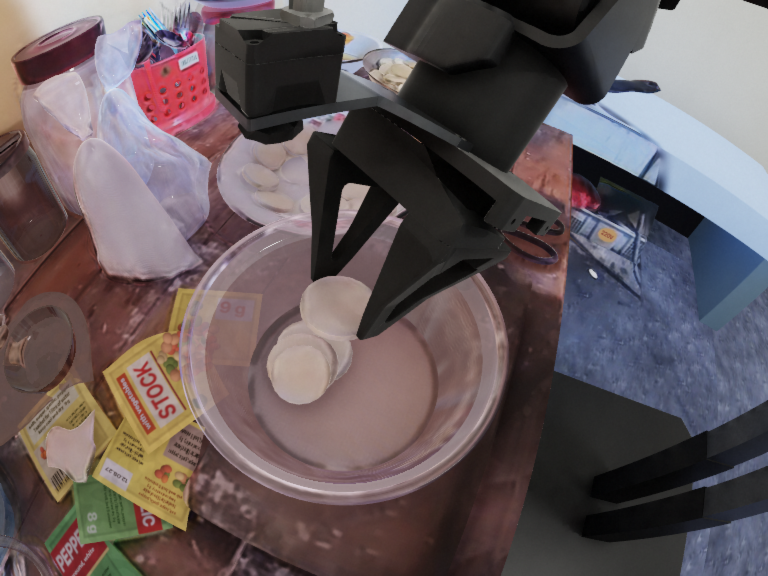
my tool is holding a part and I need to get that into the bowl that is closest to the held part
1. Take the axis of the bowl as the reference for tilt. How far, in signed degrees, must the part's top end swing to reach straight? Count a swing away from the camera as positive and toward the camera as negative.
-6°

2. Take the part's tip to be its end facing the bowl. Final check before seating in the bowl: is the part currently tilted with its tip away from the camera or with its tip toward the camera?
It is tilted with its tip 6° toward the camera.

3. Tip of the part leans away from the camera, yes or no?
No

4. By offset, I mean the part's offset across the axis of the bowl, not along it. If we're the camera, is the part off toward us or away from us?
away from us

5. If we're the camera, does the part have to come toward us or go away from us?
toward us

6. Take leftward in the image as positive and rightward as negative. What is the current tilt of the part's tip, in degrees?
8°

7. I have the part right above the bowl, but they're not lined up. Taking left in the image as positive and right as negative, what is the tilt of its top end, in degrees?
-8°

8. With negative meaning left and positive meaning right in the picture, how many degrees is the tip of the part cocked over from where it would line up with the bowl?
-8°

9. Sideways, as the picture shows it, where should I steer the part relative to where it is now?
Further right
